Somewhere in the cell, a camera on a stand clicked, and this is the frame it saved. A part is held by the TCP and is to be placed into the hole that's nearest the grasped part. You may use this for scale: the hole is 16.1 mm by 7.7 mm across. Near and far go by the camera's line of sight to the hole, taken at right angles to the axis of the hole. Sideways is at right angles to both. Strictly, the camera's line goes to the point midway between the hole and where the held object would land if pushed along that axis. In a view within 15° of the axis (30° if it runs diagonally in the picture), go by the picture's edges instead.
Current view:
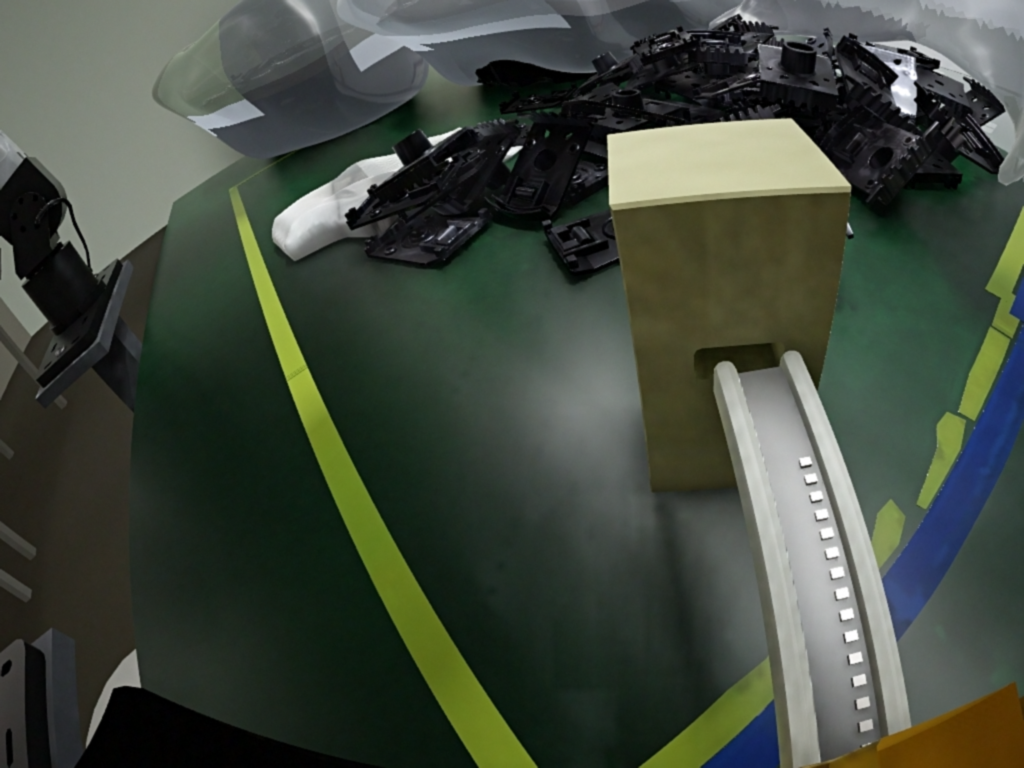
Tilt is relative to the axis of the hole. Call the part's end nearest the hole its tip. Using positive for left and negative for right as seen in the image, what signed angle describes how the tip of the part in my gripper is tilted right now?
5°

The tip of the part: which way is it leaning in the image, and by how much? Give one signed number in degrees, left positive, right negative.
5°

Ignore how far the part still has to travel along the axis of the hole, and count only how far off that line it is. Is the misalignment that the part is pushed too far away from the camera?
No

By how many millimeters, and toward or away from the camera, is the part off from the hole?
0.9 mm toward the camera.

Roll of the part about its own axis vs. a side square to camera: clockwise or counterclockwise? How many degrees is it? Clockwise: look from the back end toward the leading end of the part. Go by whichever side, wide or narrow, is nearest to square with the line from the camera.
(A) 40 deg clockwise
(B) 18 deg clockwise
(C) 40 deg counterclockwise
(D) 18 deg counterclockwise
B

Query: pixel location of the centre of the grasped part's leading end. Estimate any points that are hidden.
(755, 367)

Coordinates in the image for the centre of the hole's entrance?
(739, 361)

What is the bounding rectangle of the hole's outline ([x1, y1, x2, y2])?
[693, 341, 785, 380]

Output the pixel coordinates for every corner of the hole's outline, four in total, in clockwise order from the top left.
(693, 349), (785, 341), (781, 373), (694, 380)

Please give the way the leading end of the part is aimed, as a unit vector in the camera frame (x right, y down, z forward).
[0.04, -0.74, 0.67]

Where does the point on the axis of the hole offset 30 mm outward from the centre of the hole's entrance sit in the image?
(766, 518)

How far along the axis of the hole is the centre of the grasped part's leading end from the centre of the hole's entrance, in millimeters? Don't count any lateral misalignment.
3.0 mm

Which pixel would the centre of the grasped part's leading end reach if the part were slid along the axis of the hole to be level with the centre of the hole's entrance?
(752, 354)
